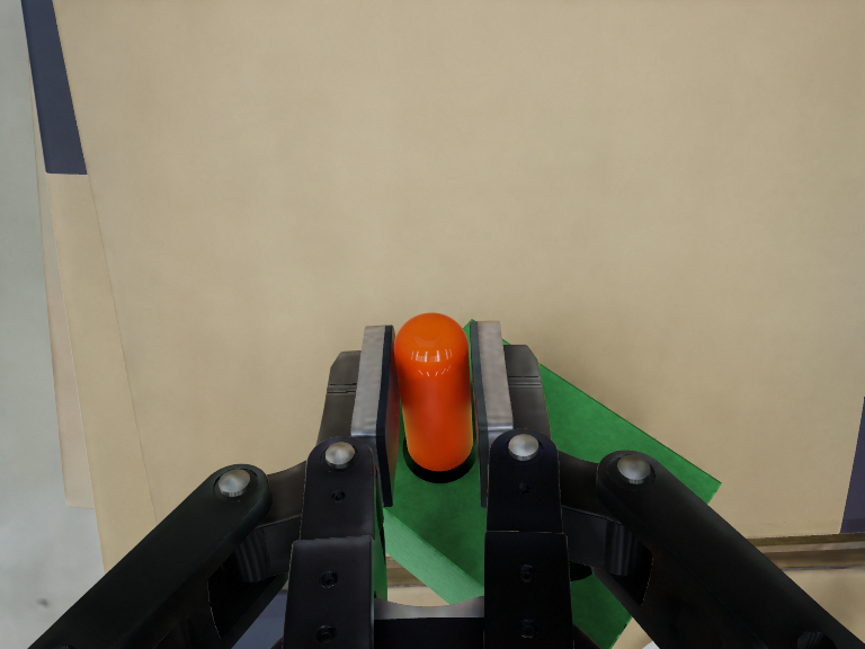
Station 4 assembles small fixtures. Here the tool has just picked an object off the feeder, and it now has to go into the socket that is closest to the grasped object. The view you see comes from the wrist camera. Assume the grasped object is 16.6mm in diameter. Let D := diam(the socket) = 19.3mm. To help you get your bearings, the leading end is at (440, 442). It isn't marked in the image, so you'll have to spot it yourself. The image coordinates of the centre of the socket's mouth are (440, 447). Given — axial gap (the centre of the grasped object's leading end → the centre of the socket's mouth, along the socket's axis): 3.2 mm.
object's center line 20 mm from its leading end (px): (436, 401)
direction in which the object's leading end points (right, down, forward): [0.05, 0.59, 0.81]
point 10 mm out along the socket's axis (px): (439, 431)
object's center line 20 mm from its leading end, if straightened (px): (438, 406)
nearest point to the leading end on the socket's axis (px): (439, 442)
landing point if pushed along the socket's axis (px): (440, 447)

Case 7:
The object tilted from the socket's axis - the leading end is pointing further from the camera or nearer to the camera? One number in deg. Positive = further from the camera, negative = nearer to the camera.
-4

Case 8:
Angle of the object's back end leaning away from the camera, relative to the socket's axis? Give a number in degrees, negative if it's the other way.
4

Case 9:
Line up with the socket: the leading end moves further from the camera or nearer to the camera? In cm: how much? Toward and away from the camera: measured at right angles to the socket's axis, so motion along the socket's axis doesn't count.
0.01 cm nearer
